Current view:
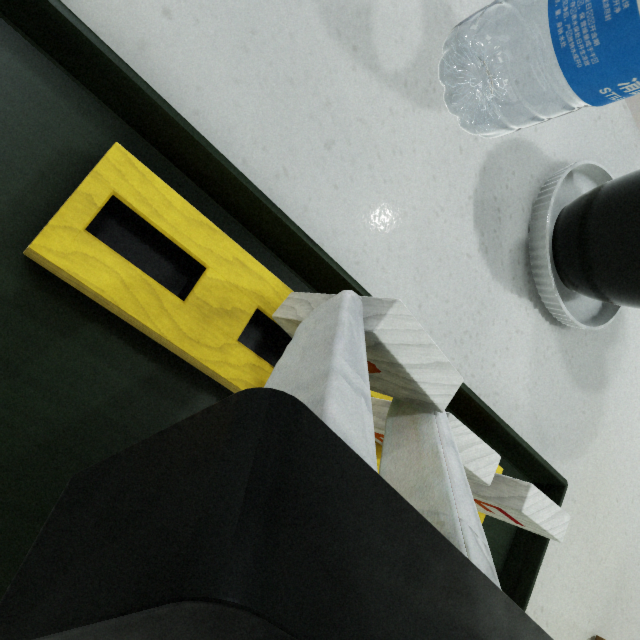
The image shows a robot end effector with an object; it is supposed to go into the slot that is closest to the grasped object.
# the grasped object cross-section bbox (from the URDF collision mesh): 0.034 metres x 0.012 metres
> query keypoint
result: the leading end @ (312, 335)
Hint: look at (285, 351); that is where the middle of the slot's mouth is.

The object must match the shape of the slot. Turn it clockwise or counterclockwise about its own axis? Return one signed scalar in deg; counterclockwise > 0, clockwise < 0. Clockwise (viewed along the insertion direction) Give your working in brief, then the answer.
Across its leading end, its midline runs from (301, 348) to (322, 323)
Matched to the slot, that would run from (303, 350) to (320, 321)
So it's rolled about 7° clockwise
Final answer: 7
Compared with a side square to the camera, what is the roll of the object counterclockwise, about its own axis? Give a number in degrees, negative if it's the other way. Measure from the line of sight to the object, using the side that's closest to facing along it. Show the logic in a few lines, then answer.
Across its leading end, its midline runs from (301, 348) to (322, 323)
Square to the camera, that would run from (308, 352) to (315, 319)
So it's rolled about 31° clockwise
Final answer: -31
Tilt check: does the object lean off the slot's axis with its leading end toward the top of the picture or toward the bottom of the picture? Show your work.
Leading end at (312, 335)
50 mm back along its center line: (407, 355)
If it were straight, that would be at (414, 341)
The difference has a component of 13.9 px toward the bottom of the picture
At about 3.71 px/mm, that's 13.9 / 3.71 = 3.7 mm
Its rear end leans asin(3.7 / 50) = 4° that way, so its leading end points toward the top of the picture
Final answer: Up
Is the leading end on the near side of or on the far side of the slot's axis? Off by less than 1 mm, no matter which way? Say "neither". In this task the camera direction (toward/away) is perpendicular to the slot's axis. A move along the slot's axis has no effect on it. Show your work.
Leading end at (312, 335), slot at (285, 351)
Gap along the axis ≈ 9.0 mm
Pushed straight in, it lands at (298, 335)
Its miss has a component of 11.8 px to the far side
Scale that way ≈ 2.35 px/mm
Offset = 11.8 / 2.35 = 5.0 mm
Final answer: Far side
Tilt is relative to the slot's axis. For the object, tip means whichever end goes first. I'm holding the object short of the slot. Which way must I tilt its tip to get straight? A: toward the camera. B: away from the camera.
A
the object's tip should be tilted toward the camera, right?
yes
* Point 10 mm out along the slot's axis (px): (300, 353)
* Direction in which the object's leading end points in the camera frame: [-0.53, -0.08, 0.85]
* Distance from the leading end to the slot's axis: 8.1 mm
